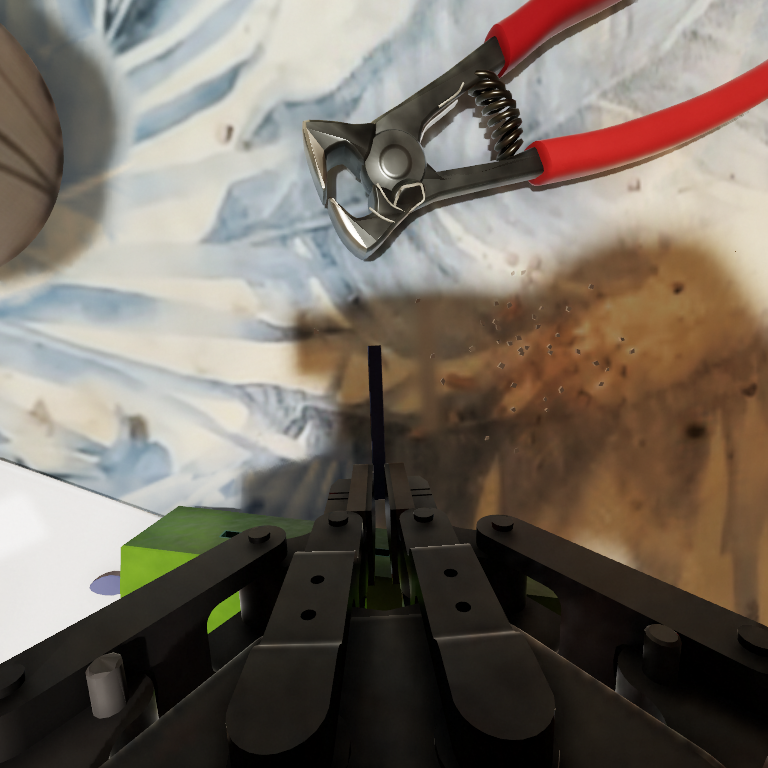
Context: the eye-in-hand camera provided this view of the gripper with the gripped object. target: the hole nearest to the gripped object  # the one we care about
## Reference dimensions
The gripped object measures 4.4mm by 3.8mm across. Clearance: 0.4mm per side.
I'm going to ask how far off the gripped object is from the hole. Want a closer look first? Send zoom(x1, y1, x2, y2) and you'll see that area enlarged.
zoom(280, 400, 470, 590)
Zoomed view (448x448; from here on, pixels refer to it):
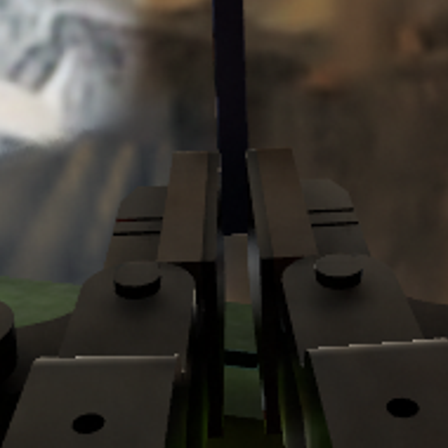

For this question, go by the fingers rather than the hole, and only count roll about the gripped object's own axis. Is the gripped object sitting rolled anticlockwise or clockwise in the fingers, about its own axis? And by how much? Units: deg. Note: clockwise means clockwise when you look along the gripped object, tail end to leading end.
Unclear from this view: probably between 16° clockwise and 21° anticlockwise. A closer look or another angle would help.

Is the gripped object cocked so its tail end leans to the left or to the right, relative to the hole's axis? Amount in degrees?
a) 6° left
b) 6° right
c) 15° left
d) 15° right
a

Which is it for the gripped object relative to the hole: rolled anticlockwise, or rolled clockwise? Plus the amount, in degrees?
Hard to tell from this view: probably between 3° clockwise and 34° anticlockwise. A closer look or another angle would help.

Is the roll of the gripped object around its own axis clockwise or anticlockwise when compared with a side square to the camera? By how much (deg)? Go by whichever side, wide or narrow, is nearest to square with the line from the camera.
Can't tell exactly from this view: probably between 15° clockwise and 21° anticlockwise. I'd look again from closer, or from another side.

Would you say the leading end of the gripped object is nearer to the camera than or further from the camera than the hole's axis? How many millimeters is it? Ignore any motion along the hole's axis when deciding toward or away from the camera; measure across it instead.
Nearer, 0.4 mm
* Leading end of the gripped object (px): [236, 231]
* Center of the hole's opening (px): [240, 359]
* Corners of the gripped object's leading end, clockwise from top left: [220, 228], [250, 226], [252, 234], [221, 236]
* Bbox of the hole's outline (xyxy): [221, 349, 259, 368]
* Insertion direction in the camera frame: [-0.07, 0.99, 0.12]
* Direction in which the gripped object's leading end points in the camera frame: [0.04, 1.00, 0.07]
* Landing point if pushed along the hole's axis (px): [226, 359]
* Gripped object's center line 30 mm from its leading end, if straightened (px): [251, 28]
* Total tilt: 7°
